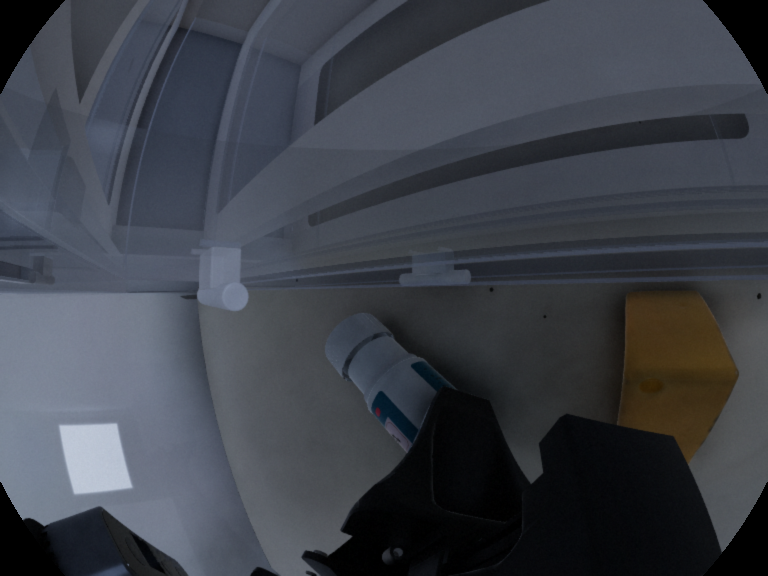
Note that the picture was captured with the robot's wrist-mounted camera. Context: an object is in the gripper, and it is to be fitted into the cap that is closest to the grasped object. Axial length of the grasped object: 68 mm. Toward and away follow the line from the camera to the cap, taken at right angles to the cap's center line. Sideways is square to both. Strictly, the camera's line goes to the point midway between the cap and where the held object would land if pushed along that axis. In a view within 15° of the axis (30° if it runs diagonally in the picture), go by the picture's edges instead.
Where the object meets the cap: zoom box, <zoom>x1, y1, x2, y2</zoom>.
<zoom>330, 310, 460, 440</zoom>
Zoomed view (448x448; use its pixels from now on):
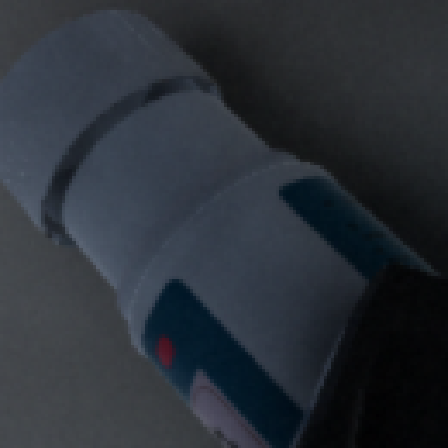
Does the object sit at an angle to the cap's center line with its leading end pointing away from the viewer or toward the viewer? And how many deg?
Away, 1°
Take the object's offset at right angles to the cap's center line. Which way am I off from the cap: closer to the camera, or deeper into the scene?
Closer to the camera.
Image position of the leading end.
[148, 171]
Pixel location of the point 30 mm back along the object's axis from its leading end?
[276, 305]
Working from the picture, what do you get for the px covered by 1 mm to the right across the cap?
6.4
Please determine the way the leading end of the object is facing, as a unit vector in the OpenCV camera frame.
[-0.61, -0.49, 0.62]
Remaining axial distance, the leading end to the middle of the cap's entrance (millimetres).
3 mm
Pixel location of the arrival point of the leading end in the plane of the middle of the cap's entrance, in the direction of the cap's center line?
[136, 159]
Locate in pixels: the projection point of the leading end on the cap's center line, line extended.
[148, 178]
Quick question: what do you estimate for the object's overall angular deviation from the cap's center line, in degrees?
1°
